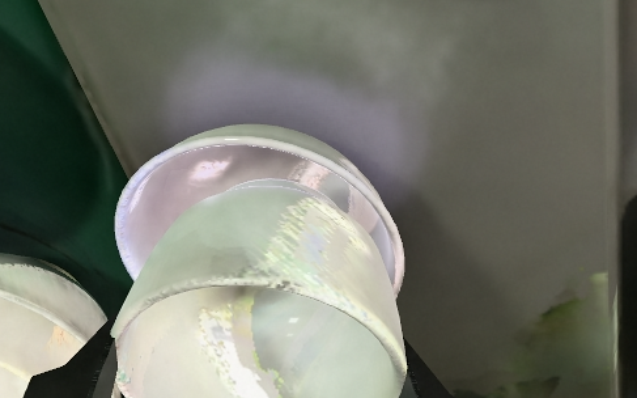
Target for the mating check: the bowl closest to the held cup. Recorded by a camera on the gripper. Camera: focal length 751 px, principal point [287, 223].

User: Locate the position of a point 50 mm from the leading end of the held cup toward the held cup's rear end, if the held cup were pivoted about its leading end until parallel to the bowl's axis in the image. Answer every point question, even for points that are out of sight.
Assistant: [240, 376]
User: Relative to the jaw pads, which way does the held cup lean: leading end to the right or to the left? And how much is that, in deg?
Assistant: Right, 4°
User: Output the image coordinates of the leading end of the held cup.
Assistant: [277, 234]
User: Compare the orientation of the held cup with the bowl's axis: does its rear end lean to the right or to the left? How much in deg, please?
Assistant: Right, 4°
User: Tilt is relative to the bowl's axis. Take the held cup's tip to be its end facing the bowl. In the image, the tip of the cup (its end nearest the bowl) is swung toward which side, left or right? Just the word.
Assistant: left
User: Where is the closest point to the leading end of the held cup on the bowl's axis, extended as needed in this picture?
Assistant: [253, 268]
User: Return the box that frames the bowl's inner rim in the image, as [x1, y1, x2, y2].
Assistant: [121, 145, 394, 349]
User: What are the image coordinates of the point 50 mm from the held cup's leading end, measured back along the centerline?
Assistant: [255, 381]
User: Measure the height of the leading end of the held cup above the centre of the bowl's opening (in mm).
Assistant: 4.0 mm
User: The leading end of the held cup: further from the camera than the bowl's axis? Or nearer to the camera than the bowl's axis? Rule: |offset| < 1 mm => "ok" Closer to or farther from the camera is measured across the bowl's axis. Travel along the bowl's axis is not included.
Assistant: Nearer
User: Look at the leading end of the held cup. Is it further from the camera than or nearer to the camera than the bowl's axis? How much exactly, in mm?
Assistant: Nearer, 16.1 mm
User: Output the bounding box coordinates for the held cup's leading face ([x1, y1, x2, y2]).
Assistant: [203, 177, 350, 284]
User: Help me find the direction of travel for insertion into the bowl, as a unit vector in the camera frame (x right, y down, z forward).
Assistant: [0.16, -0.65, 0.74]
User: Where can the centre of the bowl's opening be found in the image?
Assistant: [256, 259]
